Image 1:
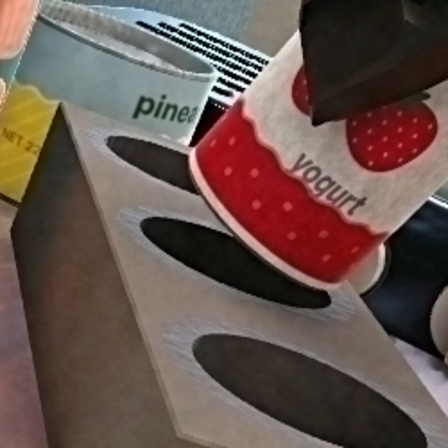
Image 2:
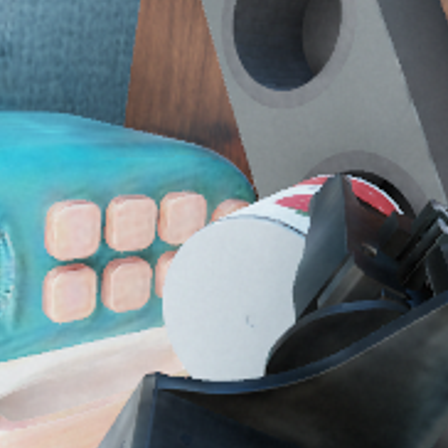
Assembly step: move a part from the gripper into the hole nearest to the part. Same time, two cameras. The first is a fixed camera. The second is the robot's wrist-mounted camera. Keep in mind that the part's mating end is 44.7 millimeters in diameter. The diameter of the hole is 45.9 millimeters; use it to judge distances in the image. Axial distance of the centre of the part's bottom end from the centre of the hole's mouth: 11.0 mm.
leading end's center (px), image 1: (263, 220)
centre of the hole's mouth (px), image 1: (235, 261)
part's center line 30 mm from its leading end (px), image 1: (355, 122)
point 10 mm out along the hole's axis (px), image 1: (252, 221)
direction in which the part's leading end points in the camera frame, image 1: [-0.59, 0.67, 0.44]
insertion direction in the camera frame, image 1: [-0.35, 0.89, 0.30]
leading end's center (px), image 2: (339, 251)
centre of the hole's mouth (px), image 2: (357, 248)
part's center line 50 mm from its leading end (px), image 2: (270, 306)
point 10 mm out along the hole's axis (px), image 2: (336, 252)
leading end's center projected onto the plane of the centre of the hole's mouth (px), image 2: (362, 246)
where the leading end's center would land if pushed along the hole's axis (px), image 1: (243, 264)

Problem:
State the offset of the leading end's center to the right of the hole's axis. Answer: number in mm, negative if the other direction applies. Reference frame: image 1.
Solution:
2.0

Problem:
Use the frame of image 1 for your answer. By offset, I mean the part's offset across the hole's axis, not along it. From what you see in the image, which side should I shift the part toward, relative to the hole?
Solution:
The left

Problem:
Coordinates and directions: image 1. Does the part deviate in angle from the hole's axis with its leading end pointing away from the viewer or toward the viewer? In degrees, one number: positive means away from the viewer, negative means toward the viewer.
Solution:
8

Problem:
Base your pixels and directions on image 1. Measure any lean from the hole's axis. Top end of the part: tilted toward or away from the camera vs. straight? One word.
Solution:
toward

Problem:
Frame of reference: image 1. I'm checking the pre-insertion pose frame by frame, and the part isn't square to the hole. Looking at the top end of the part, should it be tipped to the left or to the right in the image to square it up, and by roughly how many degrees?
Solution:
To the left, about 19°
